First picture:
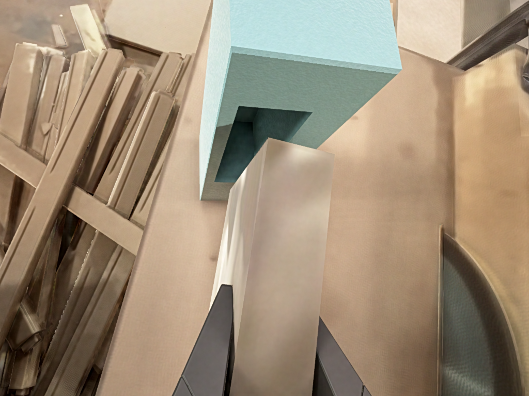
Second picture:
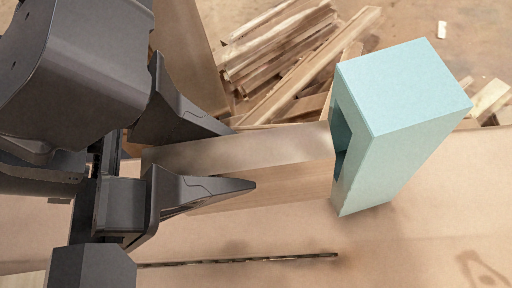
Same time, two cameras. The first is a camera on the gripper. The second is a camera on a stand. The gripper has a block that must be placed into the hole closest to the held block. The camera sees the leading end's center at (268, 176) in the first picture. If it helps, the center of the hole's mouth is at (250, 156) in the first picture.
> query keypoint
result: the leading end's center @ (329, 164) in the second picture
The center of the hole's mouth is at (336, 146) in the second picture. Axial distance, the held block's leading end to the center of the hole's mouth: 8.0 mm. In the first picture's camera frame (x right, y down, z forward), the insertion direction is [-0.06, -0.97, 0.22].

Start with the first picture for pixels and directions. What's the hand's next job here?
Tilt the block's rear end 11.4 degrees right, pivoting on its leading end. Shift the block 8 mm left and 6 mm towards the camera. Then push it straight in.
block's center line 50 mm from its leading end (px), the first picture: (251, 291)
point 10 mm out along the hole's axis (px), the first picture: (251, 178)
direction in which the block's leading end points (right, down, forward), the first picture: [0.14, -0.96, 0.22]
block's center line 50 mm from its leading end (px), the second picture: (253, 175)
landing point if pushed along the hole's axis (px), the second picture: (340, 160)
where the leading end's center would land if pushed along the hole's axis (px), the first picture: (267, 160)
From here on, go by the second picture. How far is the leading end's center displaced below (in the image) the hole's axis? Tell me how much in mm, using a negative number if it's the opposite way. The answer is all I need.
9
